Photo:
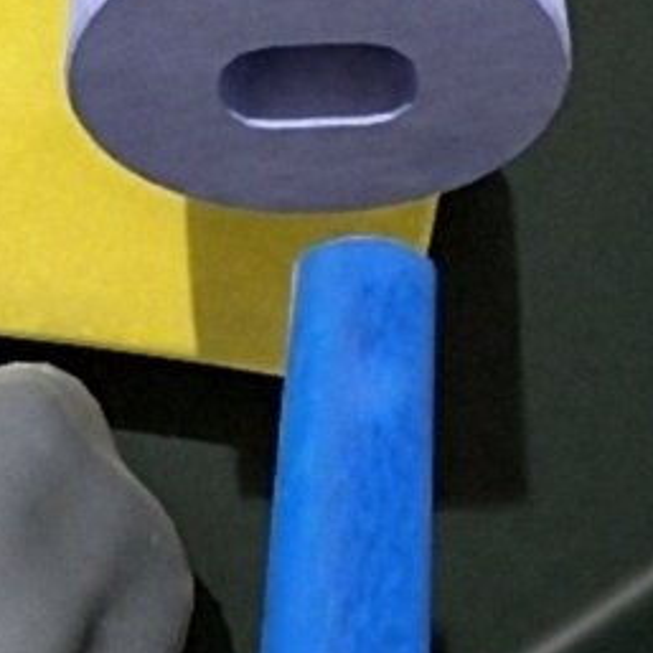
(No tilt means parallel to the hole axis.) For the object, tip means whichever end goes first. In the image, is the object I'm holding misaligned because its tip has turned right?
Yes

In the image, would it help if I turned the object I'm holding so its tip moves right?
No

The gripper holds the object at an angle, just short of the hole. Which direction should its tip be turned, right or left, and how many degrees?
Left, 4 degrees

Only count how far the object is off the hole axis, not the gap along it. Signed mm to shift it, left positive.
2.8 mm

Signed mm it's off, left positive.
-2.8 mm

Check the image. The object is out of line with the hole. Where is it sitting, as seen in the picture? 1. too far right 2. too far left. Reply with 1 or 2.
1

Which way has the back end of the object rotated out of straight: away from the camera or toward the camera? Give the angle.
Toward the camera, 4°

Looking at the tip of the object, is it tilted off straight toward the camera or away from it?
Away
